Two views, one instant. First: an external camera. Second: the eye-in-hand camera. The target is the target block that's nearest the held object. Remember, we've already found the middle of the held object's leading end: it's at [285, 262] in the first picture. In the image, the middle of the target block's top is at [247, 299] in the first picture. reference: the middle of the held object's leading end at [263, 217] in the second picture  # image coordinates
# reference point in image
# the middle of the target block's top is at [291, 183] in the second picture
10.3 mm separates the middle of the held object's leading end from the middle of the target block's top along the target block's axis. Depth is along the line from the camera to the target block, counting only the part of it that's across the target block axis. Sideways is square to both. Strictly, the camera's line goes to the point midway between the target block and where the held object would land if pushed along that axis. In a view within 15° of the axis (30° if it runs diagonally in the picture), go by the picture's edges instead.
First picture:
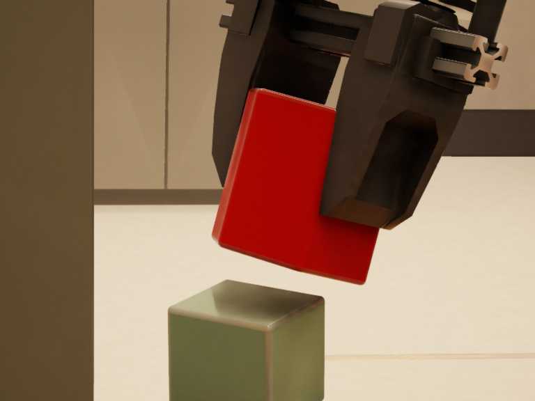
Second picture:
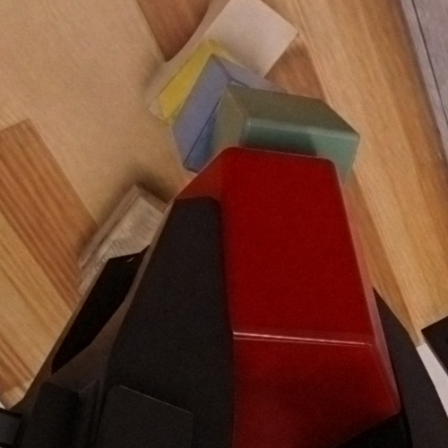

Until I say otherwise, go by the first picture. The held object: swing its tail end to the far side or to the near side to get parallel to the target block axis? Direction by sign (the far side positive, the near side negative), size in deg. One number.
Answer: -12
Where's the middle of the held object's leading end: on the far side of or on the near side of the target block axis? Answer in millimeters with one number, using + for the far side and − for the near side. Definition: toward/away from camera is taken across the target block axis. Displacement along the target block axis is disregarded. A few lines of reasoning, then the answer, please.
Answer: The first picture: leading end at [285, 262], target block at [247, 299]
The second picture: leading end at [263, 217], target block at [291, 183]
Let g be the gap along the axis, d the offset away from the first picture's camera, and s the offset to the right in the first picture
s ≈ 9.1 mm
In the first picture it looks 9.6 mm out along the axis: 0.95 g + 0.3 d = 9.6
In the second picture it looks 3.2 mm out along the axis: 0.52 g + 0.83 d - 0.17 s = 3.2
Solving: g = 10.3 mm, d = -0.8 mm
Final answer: -0.8
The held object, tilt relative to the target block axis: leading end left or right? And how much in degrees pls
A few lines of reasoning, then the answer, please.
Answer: Leading end at [285, 262]
30 mm back along its center line: [318, 145]
If it were straight, that would be at [289, 143]
The difference has a component of 30.1 px right
At about 4.09 px/mm, that's 30.1 / 4.09 = 7.4 mm
Its tail end leans asin(7.4 / 30) = 14° that way, so its leading end points left
Final answer: 14° left
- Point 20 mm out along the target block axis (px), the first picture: [249, 222]
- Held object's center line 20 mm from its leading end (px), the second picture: [266, 297]
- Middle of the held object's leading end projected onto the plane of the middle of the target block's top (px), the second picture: [254, 194]
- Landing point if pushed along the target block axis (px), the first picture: [284, 302]
